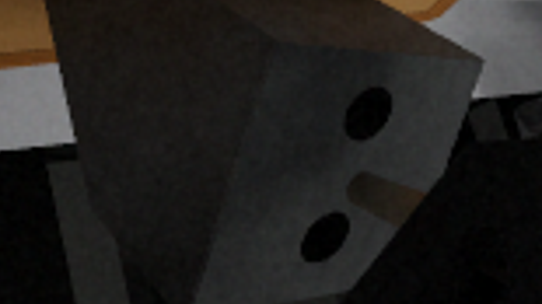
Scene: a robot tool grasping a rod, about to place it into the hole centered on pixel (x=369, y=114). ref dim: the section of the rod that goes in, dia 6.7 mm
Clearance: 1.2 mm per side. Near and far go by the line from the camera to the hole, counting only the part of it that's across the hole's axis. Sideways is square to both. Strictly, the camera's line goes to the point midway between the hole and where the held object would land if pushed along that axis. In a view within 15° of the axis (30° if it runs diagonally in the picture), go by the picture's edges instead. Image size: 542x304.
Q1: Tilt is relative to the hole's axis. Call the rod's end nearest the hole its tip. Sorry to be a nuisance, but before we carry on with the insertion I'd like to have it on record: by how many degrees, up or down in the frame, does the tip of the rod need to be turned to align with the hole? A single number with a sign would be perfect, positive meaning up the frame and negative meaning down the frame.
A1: +11.1°
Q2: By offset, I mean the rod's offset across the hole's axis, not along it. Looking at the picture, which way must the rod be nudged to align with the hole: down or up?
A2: Up
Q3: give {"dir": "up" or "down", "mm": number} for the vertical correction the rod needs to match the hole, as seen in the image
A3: {"dir": "up", "mm": 9}
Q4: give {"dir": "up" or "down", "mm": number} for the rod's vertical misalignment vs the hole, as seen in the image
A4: {"dir": "down", "mm": 9}
